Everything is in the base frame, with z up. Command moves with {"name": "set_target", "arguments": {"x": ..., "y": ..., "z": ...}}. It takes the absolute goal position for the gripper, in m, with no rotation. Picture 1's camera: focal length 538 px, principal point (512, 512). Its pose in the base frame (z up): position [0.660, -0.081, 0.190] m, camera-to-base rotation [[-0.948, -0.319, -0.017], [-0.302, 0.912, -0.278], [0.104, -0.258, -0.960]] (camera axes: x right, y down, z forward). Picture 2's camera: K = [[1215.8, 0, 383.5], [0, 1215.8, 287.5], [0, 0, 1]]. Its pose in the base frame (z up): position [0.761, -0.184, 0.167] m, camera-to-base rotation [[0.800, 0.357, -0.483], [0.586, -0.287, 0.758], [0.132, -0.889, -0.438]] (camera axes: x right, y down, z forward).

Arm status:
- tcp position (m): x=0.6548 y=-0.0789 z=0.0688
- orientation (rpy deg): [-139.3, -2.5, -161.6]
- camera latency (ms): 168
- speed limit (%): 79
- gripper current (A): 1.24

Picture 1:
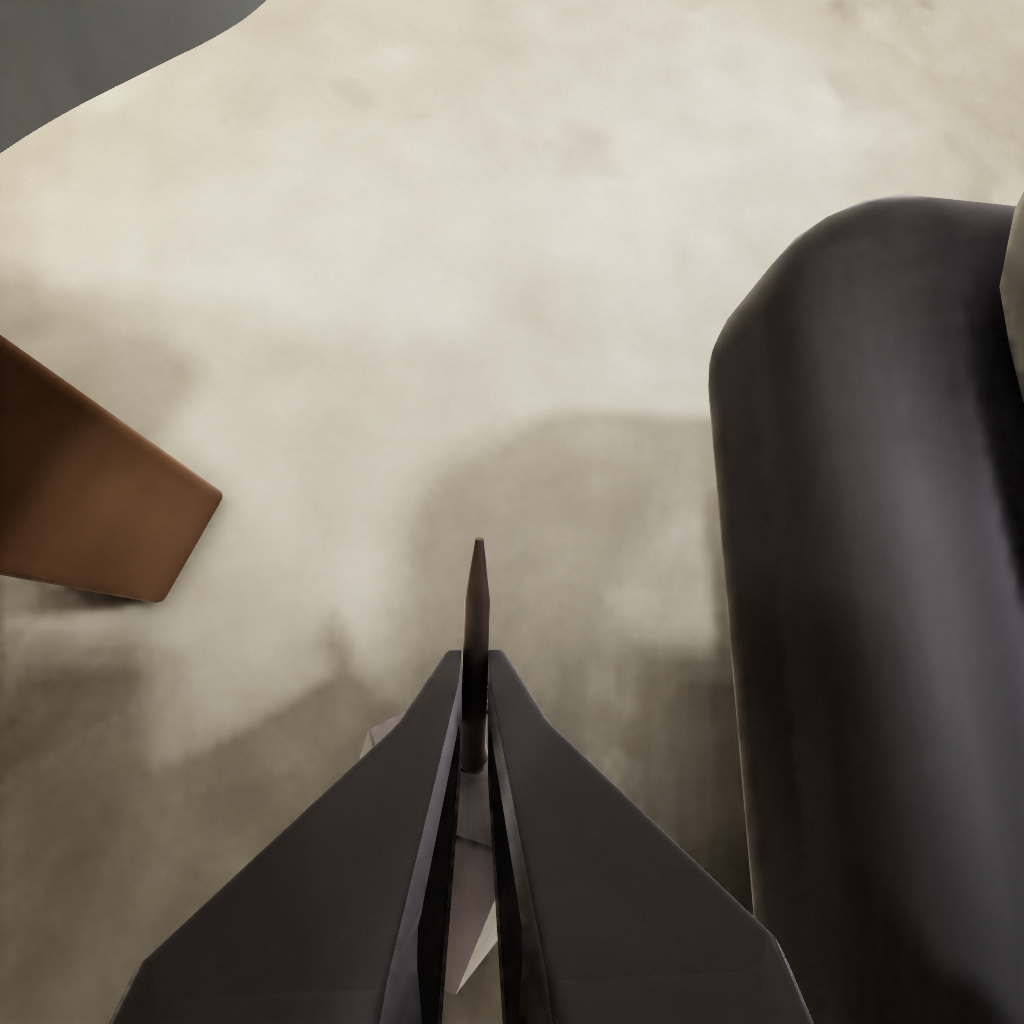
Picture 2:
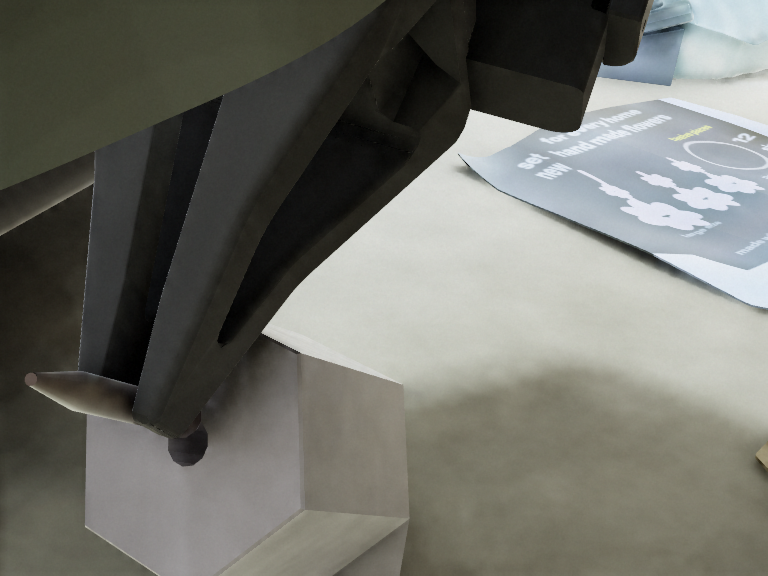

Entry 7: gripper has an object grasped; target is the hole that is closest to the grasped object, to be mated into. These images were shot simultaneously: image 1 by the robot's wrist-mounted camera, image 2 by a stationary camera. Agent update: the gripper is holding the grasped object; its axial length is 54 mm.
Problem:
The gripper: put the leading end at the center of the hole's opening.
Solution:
{"name": "set_target", "arguments": {"x": 0.6552, "y": -0.0780, "z": 0.0638}}
